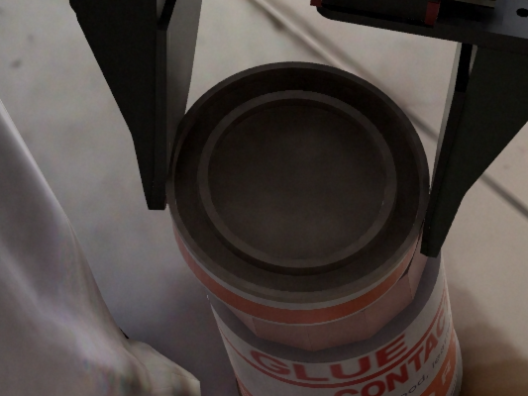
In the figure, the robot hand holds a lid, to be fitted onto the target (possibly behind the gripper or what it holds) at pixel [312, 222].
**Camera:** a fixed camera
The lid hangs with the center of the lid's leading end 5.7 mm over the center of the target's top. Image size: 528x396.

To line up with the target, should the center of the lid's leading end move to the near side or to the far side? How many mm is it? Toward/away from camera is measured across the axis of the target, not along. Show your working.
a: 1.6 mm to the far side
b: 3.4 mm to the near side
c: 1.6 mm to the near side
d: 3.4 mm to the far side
Bottom at (295, 211), target at (312, 222)
Gap along the axis ≈ 5.7 mm
Pushed straight on, it lands at (298, 220)
Its miss has a component of 5.2 px to the far side
Scale that way ≈ 3.22 px/mm
Offset = 5.2 / 3.22 = 1.6 mm
Answer: c
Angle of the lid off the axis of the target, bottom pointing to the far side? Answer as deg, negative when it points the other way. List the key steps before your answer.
If it were straight, the lid would be seen about 29° from end-on
It's seen about 26° from end-on
Its tail end leans 29 - 26 = 3° to the near side, so its bottom points to the far side
Answer: 3
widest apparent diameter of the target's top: 222 px
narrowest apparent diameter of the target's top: 193 px
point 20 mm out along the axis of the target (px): (303, 187)
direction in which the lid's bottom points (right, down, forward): [0.00, 0.43, 0.90]
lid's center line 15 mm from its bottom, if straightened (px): (288, 184)
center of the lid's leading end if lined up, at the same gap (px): (310, 212)
